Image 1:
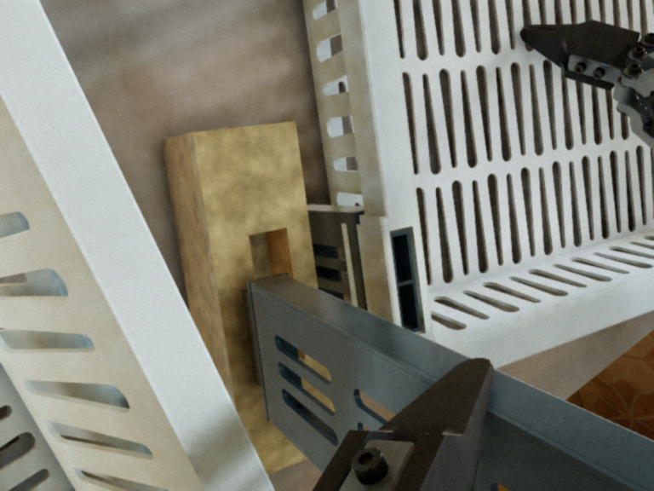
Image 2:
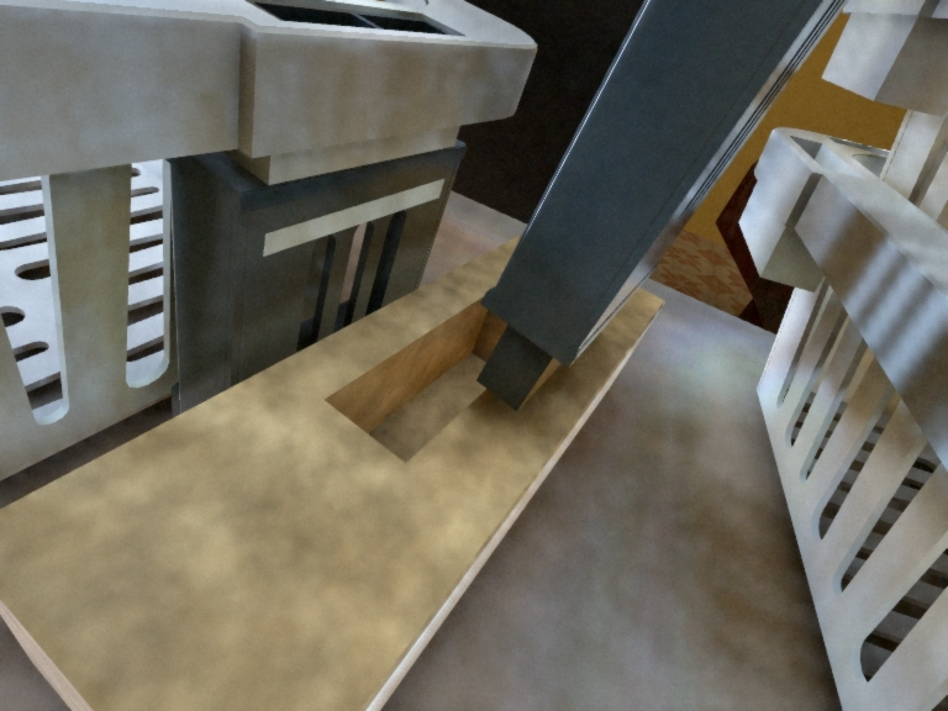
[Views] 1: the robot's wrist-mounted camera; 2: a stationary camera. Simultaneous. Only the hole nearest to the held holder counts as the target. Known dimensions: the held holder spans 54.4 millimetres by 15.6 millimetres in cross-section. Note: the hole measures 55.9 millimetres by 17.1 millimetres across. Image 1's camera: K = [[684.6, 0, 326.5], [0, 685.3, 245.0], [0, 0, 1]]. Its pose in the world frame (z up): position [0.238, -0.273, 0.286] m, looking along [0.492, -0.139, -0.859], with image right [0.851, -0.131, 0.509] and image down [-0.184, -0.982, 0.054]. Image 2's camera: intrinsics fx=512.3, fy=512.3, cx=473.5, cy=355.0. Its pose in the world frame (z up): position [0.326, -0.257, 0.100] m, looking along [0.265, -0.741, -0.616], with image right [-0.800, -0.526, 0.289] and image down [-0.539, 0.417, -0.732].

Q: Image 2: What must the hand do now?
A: Tilt the held holder's rear end 6 degrees left and 3 degrees to the near side, pivoting on its leading end. Shift the held holder 14.2 mm left and 7.8 mm to the near side. Then push it straight in.
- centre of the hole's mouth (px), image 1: (277, 299)
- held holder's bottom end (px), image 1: (258, 333)
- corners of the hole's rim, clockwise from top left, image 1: (248, 235), (286, 227), (305, 359), (268, 370)
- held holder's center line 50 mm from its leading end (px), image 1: (312, 371)
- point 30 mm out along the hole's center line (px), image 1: (313, 308)
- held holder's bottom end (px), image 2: (539, 355)
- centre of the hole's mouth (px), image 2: (461, 355)
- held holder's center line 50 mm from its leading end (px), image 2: (696, 112)
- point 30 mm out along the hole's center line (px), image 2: (512, 217)
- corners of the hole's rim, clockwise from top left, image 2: (323, 399), (496, 288), (556, 325), (405, 463)
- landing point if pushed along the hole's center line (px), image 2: (535, 362)
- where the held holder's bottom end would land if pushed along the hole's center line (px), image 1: (256, 332)
